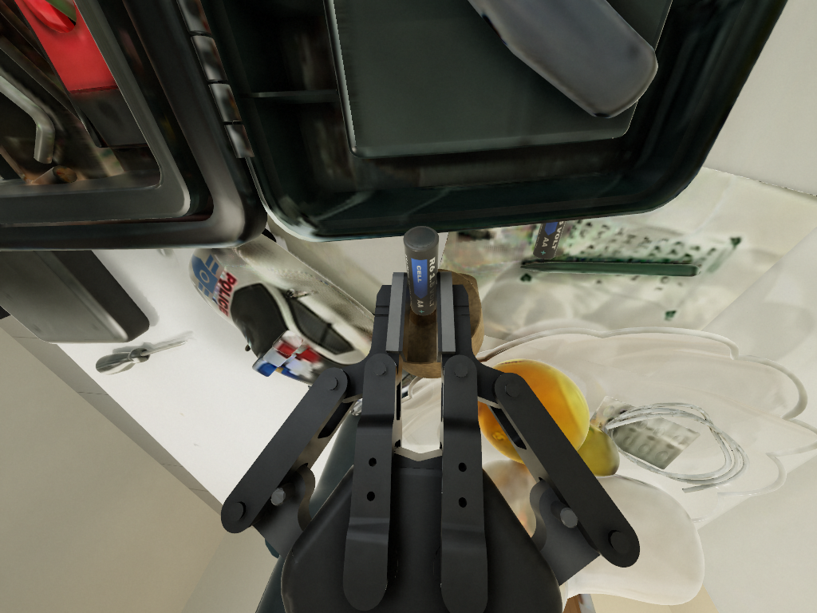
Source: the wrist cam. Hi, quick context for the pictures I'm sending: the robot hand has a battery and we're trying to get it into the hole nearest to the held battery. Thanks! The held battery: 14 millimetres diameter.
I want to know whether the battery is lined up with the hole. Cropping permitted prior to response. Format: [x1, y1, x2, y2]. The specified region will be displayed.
[360, 210, 500, 350]
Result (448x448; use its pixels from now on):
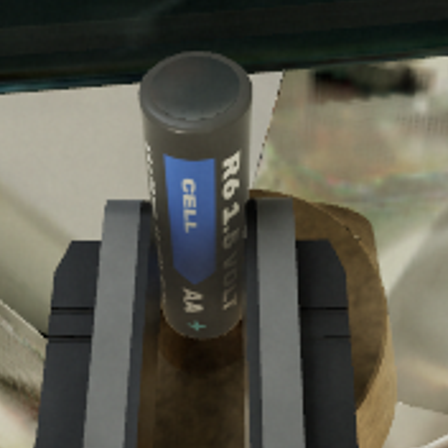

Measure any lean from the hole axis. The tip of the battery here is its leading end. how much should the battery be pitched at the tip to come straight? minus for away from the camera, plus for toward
+5°

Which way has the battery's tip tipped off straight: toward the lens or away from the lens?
Away from the lens, by 5°.

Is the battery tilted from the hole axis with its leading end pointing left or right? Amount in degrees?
12 deg left

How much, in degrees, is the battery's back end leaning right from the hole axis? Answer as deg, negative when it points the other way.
12

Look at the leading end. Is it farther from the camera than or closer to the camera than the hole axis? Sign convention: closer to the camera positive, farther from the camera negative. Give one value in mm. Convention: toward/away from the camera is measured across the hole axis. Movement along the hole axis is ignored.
2.7

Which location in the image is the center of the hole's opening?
[206, 324]

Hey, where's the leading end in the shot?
[203, 308]

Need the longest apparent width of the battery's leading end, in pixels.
82

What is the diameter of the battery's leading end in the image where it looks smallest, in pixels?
69

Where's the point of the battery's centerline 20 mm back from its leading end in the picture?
[200, 236]

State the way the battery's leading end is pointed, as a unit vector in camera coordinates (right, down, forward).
[0.07, 0.54, 0.84]

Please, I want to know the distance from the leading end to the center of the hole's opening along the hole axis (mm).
8.7

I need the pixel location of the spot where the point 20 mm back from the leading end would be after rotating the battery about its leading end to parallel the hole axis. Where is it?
[170, 238]

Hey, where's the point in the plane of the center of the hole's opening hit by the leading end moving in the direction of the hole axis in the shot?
[215, 333]
